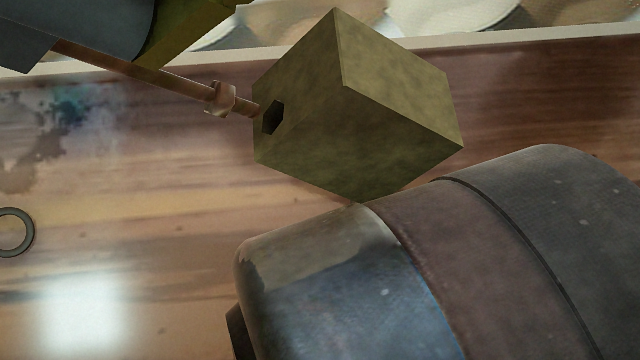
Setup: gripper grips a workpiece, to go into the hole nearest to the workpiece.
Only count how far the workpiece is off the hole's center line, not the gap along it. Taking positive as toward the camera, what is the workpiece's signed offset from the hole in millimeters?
-6 mm
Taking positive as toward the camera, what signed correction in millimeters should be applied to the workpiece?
+6 mm
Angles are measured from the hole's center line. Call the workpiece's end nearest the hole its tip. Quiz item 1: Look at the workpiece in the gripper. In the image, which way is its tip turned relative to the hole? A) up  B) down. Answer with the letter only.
A
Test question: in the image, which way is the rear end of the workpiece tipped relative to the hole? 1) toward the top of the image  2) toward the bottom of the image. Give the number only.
2
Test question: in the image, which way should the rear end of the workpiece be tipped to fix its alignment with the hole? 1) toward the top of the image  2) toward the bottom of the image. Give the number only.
1
